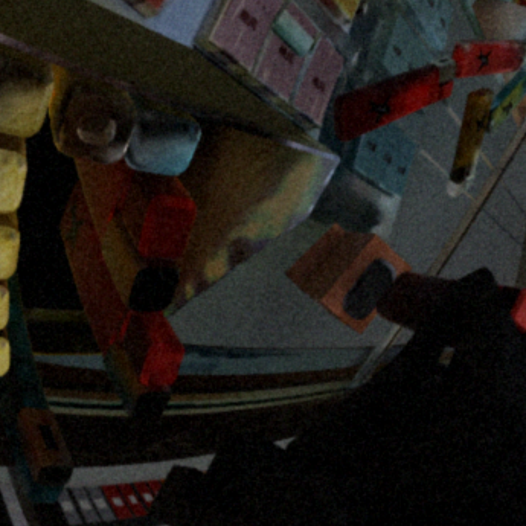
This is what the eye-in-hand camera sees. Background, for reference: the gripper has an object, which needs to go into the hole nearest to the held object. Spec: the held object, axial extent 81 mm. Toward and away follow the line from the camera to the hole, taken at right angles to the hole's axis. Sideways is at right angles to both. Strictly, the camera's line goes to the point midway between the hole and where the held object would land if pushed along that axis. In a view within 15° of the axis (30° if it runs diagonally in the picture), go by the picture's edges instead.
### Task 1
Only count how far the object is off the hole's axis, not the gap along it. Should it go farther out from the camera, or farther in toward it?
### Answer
Farther in toward the camera, 7.4 mm.
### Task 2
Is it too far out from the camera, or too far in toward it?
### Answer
Too far out from the camera, 7.4 mm.
